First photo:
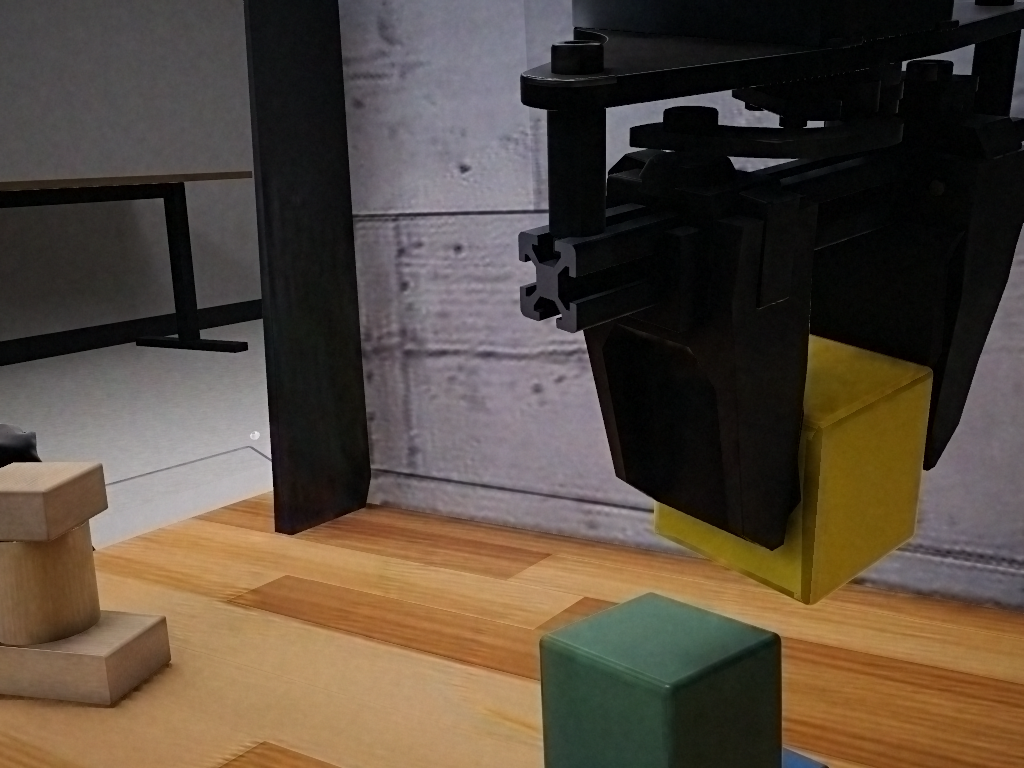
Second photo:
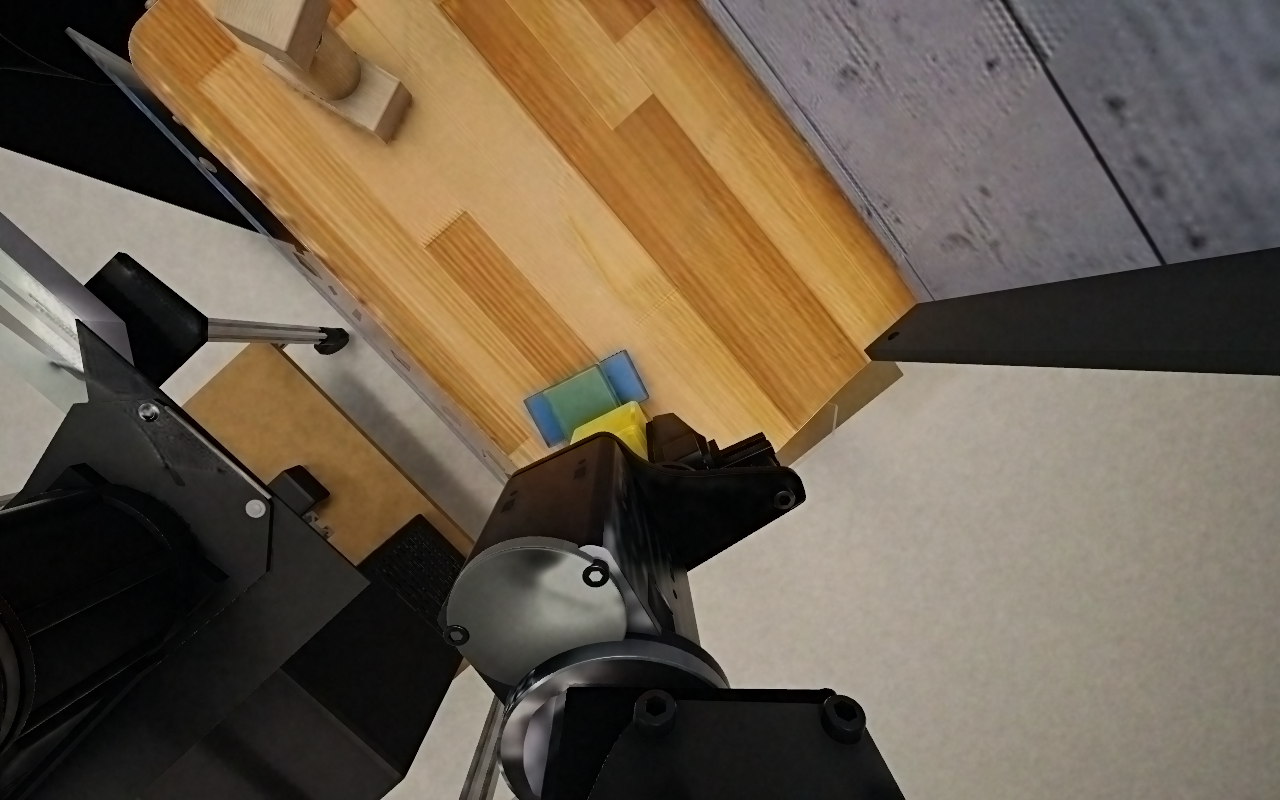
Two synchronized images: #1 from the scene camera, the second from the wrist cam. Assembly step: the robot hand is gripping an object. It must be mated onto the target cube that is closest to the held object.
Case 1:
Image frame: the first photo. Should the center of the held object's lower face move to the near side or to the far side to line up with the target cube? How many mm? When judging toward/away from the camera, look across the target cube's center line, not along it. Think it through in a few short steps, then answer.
Leading end at (782, 536), target cube at (658, 633)
Gap along the axis ≈ 19.2 mm
Pushed straight on, it lands at (783, 650)
Its miss has a component of 15.1 px to the near side
Scale that way ≈ 2.48 px/mm
Offset = 15.1 / 2.48 = 6.1 mm
Final answer: Far side, 6.1 mm

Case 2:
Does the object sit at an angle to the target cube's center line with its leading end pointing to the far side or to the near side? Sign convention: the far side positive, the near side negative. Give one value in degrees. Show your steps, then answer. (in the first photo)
If it were straight, the object would be seen about 71° from end-on
It's seen about 60° from end-on
Its tail end leans 71 - 60 = 11° to the near side, so its leading end points to the far side
Final answer: +11

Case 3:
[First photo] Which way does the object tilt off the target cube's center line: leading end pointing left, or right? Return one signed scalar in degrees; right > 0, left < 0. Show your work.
Leading end at (782, 536)
10 mm back along its center line: (786, 480)
If it were straight, that would be at (782, 475)
The difference has a component of 3.3 px right
At about 6.59 px/mm, that's 3.3 / 6.59 = 0.5 mm
Its tail end leans asin(0.5 / 10) = 3° that way, so its leading end points left
Final answer: -3

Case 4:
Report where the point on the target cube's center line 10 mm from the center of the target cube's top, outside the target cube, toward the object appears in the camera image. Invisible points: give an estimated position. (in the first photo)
(657, 577)

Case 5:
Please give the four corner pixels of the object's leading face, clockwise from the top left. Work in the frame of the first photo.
(647, 536), (762, 474), (920, 536), (808, 613)

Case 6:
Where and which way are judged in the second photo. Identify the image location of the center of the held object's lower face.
(620, 444)

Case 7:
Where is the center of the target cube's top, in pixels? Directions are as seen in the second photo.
(584, 406)

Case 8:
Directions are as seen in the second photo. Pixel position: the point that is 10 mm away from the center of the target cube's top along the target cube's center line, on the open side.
(583, 409)

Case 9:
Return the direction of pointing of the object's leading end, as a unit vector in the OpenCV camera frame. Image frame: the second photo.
[-0.02, -0.31, 0.95]

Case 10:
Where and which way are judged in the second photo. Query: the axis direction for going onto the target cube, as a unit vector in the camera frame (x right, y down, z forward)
[-0.06, -0.11, 0.99]

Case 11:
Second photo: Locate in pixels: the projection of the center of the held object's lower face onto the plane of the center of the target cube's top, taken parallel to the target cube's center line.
(620, 435)
